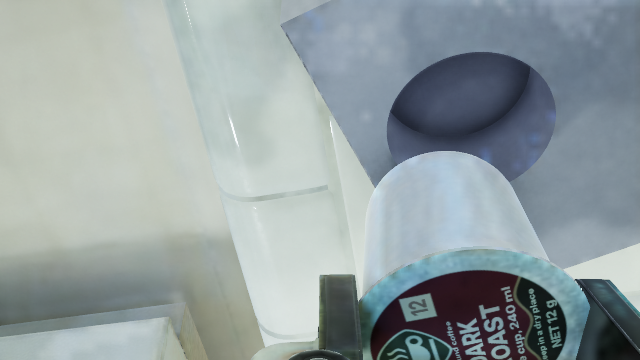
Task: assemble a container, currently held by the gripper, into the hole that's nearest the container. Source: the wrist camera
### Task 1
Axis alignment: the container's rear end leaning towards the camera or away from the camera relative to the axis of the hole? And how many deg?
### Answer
towards, 1 degree
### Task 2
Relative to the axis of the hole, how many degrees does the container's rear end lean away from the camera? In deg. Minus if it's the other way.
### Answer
-1
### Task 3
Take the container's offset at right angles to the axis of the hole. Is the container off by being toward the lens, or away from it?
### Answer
Away from the lens, 13 mm.
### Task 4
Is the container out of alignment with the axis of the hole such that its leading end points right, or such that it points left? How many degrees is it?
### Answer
0 degrees
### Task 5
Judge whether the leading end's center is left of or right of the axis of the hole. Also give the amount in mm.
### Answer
left, 13 mm
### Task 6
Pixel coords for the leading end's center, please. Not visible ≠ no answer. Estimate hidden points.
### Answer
(438, 205)
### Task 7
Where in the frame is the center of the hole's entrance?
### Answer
(470, 127)
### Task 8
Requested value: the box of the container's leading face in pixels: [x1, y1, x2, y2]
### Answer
[369, 147, 508, 257]
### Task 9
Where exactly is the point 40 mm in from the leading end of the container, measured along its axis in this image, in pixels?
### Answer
(462, 320)
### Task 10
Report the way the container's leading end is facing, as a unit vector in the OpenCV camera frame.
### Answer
[0.00, -0.59, 0.81]
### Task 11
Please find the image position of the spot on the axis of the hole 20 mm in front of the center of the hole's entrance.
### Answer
(484, 173)
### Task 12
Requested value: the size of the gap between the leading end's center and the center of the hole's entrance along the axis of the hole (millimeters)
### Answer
12 mm
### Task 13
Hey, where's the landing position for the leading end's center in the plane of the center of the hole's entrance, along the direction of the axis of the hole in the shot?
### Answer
(432, 177)
